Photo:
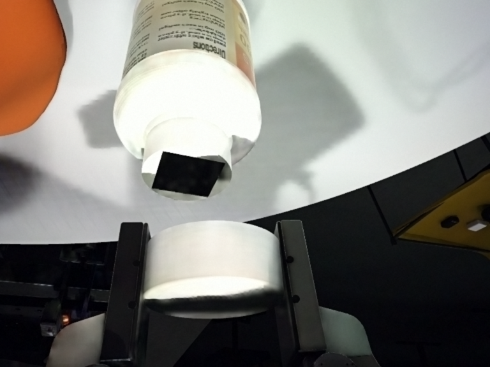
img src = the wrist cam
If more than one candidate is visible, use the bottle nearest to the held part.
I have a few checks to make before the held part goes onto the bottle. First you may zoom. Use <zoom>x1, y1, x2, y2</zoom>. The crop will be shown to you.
<zoom>100, 107, 360, 367</zoom>
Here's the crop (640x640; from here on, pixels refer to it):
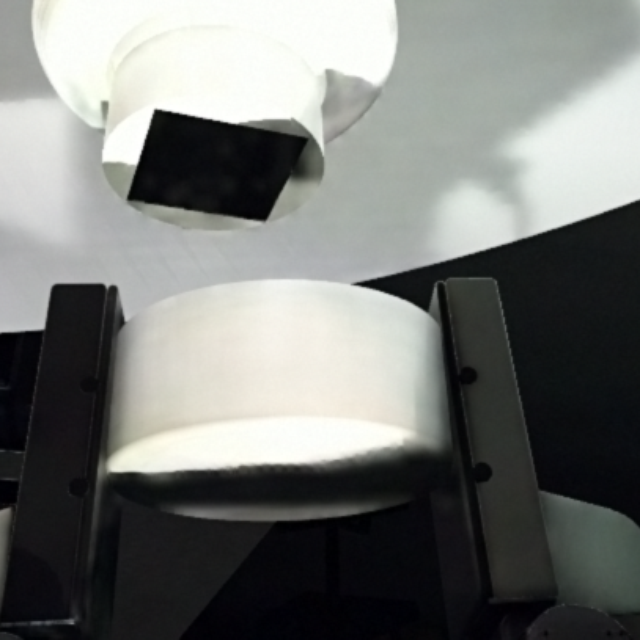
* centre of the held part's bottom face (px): (281, 352)
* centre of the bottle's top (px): (214, 169)
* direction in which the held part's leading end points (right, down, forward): [-0.04, -0.84, 0.53]
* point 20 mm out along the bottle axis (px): (210, 292)
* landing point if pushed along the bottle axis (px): (278, 160)

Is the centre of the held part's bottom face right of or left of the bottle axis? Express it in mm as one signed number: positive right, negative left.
+8.9

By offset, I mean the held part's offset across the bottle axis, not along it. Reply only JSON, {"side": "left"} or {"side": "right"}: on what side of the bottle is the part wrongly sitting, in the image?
{"side": "right"}

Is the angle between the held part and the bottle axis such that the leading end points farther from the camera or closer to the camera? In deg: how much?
closer, 4°

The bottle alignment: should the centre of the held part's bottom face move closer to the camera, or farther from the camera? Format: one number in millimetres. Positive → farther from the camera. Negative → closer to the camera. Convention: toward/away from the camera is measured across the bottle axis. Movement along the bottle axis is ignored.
+2.1

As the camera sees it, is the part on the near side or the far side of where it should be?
the near side

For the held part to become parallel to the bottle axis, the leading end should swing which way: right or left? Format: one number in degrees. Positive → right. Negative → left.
-1
